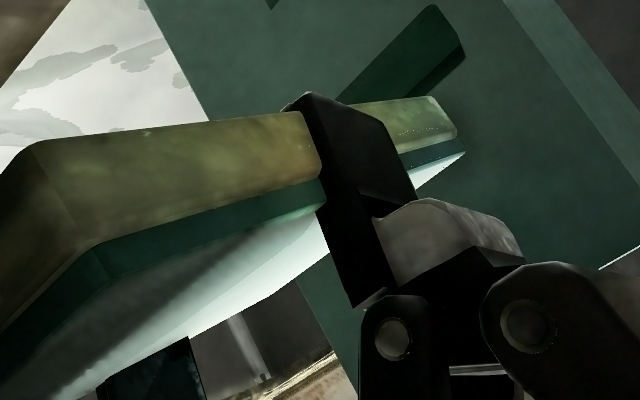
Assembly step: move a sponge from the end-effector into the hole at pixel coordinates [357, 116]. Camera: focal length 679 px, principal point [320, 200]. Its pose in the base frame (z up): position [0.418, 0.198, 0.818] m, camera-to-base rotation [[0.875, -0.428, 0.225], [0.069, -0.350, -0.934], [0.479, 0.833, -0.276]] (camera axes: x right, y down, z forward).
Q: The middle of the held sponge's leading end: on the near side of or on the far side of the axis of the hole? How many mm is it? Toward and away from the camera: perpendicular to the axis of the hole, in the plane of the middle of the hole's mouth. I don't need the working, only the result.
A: 6.0 mm to the near side
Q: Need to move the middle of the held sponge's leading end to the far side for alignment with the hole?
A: yes
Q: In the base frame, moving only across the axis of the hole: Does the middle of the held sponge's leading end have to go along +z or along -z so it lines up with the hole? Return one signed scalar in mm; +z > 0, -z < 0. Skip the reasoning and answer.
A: -23.6
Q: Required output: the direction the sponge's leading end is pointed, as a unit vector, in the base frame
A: [0.69, -0.71, -0.15]
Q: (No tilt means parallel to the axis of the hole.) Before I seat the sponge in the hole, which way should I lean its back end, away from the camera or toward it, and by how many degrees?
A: Away from the camera, by 10 degrees.
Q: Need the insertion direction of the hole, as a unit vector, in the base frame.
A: [0.78, -0.63, 0.00]
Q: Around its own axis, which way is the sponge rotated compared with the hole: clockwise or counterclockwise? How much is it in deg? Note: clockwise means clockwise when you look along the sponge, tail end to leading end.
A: 1° clockwise
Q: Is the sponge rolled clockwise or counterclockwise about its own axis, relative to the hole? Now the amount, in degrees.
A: 1° clockwise
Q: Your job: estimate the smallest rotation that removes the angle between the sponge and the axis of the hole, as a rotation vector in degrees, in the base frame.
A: [-5, -7, 7]
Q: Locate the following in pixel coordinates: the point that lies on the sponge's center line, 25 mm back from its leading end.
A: [296, 222]
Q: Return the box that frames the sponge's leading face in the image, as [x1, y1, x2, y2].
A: [241, 93, 472, 295]
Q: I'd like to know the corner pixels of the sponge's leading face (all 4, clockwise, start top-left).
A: [241, 248], [432, 93], [472, 148], [271, 295]
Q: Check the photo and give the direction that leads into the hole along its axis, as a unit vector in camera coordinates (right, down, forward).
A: [0.64, -0.11, 0.76]
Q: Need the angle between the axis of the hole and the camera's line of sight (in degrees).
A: 36
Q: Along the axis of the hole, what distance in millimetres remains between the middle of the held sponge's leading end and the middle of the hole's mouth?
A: 18.3 mm
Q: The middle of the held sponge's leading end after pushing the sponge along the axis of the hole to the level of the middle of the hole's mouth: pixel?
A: [383, 196]
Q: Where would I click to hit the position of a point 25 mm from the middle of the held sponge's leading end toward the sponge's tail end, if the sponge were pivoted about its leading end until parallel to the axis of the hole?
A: [281, 215]
